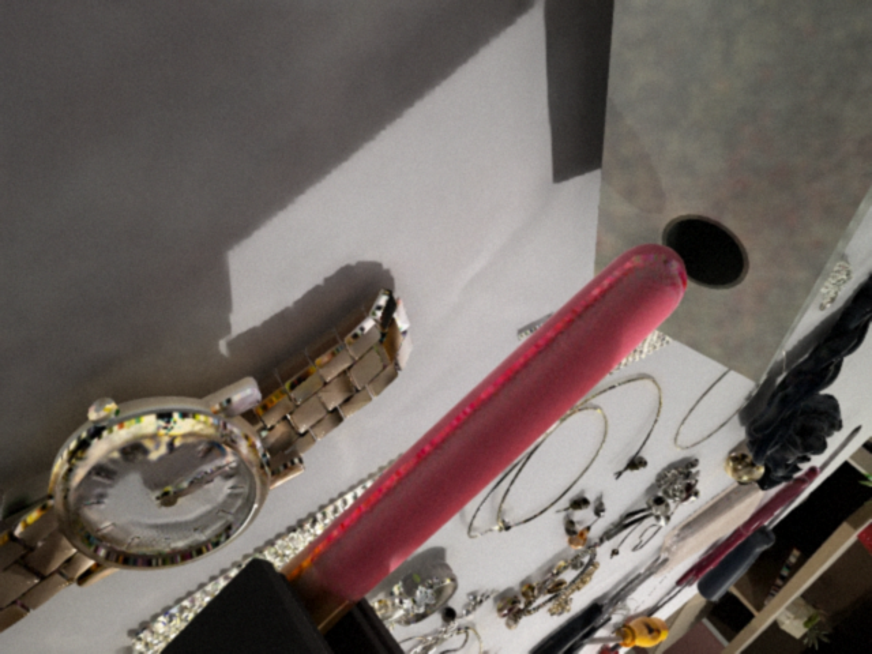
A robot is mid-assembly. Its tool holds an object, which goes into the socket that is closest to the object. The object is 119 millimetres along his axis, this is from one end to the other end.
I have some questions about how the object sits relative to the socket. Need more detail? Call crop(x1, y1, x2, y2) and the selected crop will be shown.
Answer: crop(290, 0, 780, 490)
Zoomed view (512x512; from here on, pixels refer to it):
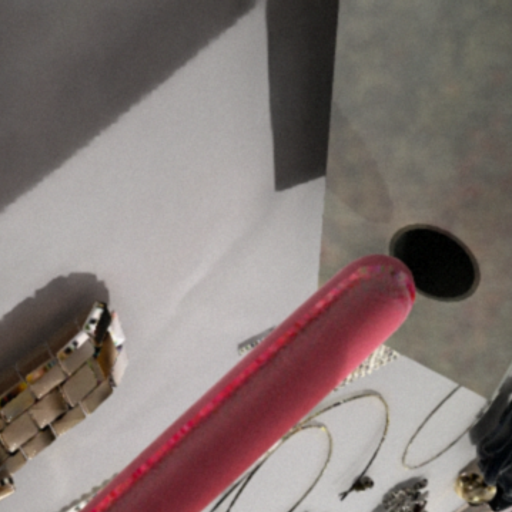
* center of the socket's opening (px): (432, 264)
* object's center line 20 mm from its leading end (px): (302, 359)
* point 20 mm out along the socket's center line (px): (360, 361)
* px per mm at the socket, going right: 7.0
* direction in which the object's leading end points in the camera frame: [0.74, -0.67, 0.02]
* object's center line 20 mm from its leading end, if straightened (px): (328, 365)
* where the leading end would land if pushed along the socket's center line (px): (416, 250)

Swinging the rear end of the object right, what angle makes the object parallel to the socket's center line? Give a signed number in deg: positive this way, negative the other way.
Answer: 10

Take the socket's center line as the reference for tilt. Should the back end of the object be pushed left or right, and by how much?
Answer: Right, 10°

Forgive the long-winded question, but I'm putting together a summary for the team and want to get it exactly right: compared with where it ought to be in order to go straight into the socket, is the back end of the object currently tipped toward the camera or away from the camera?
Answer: Away

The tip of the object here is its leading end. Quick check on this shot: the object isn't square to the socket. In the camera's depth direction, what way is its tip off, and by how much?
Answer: Toward the camera, 15°

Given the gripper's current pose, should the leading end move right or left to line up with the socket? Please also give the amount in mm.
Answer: 3.1 mm right

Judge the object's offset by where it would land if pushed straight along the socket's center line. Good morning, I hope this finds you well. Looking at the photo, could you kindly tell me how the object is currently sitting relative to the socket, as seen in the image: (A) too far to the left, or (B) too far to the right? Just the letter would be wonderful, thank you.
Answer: A

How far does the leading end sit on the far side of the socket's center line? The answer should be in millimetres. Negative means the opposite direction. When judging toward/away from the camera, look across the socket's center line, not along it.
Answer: -0.8

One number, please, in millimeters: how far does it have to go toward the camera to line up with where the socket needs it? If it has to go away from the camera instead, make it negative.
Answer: -0.8 mm
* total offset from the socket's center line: 3.2 mm
